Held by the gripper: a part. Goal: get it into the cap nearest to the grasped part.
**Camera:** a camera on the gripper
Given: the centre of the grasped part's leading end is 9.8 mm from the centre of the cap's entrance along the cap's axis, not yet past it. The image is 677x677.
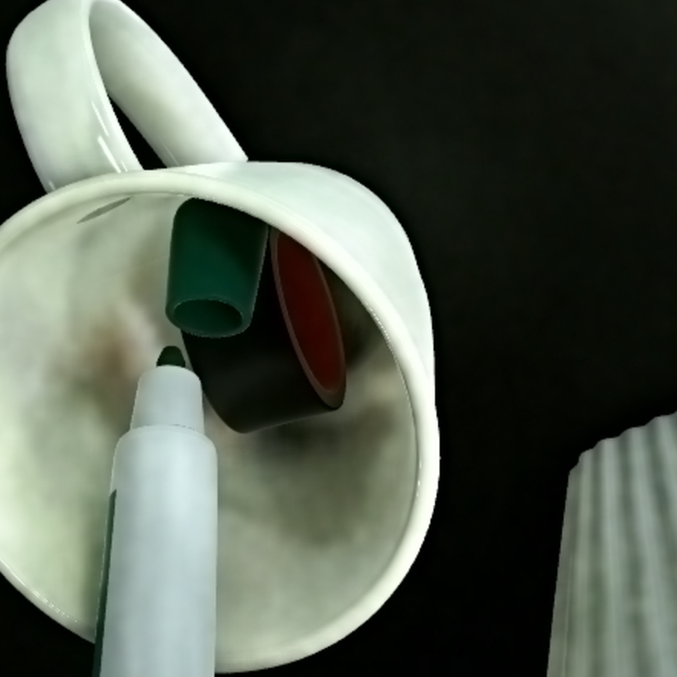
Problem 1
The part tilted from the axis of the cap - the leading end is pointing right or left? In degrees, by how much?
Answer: 6 deg left

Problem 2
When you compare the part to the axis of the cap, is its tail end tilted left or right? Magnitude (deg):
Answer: 6 deg right

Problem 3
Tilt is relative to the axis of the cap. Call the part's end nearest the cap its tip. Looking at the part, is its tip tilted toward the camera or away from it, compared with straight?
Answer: away

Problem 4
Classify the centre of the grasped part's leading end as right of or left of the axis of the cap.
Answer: Left

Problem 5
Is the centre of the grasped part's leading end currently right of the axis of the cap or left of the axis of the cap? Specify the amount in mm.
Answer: 5.6 mm left

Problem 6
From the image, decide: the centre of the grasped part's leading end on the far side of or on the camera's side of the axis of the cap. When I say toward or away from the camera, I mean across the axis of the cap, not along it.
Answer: Camera's side

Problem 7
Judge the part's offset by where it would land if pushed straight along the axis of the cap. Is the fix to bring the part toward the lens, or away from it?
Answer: Away from the lens, 3.2 mm.

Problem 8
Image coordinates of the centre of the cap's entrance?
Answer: x=207, y=317

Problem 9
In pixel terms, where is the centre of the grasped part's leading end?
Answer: x=171, y=349

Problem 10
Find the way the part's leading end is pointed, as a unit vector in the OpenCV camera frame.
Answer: [0.04, -0.80, 0.59]

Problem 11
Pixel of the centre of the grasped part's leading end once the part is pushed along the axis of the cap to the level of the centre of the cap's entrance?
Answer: x=180, y=304
